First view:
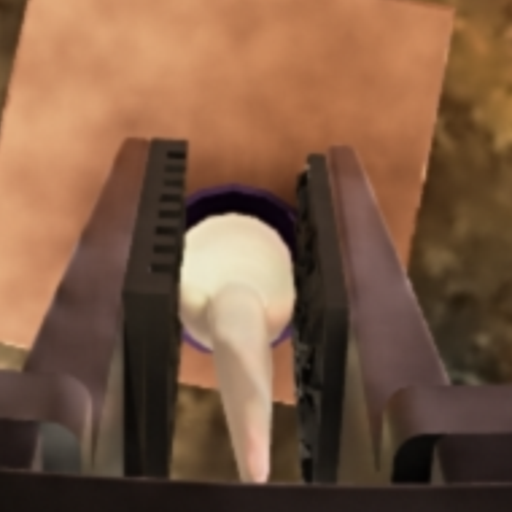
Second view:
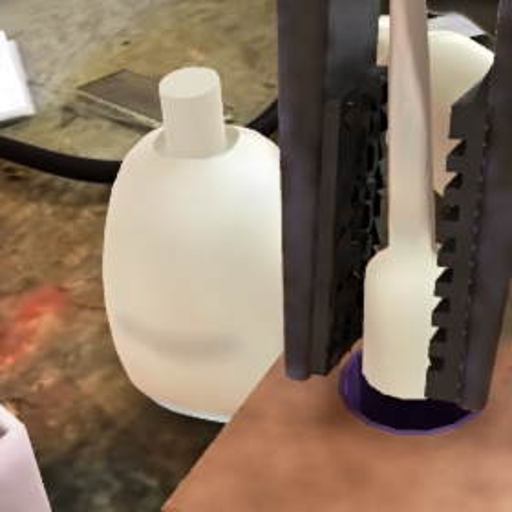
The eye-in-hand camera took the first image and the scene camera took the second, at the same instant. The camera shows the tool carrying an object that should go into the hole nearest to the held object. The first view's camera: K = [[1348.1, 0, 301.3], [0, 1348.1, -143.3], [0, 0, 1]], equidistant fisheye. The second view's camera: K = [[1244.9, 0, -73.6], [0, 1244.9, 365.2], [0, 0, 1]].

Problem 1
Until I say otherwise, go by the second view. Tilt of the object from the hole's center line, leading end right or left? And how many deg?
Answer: 0 degrees
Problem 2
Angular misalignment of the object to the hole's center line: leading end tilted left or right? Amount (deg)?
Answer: 0 degrees
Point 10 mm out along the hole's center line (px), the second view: (413, 332)
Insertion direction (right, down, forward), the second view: [0.26, 0.72, 0.65]
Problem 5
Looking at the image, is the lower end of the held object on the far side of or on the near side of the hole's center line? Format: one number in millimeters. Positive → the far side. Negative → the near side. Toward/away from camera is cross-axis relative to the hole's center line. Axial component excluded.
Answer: 0
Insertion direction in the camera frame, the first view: [-0.05, 0.22, 0.97]
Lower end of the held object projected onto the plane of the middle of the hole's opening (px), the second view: (415, 382)
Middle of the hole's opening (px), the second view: (414, 382)
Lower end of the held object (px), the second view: (415, 367)
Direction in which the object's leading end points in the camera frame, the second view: [0.24, 0.77, 0.59]
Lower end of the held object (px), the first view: (232, 273)
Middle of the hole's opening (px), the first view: (233, 271)
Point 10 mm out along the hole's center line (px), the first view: (233, 278)
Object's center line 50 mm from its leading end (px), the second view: (410, 47)
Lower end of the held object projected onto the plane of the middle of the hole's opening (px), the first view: (232, 271)
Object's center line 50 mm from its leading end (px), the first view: (242, 374)
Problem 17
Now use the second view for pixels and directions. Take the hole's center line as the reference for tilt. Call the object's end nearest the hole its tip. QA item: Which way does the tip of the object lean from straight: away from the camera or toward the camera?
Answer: The tip leans 5° toward the camera.
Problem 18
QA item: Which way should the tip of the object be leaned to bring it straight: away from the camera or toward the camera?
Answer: The tip should be leaned 5° away from the camera.
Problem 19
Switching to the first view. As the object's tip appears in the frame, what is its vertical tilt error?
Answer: Tip tilted up
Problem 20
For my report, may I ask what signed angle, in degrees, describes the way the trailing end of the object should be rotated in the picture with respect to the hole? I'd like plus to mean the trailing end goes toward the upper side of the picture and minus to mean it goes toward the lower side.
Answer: +5°
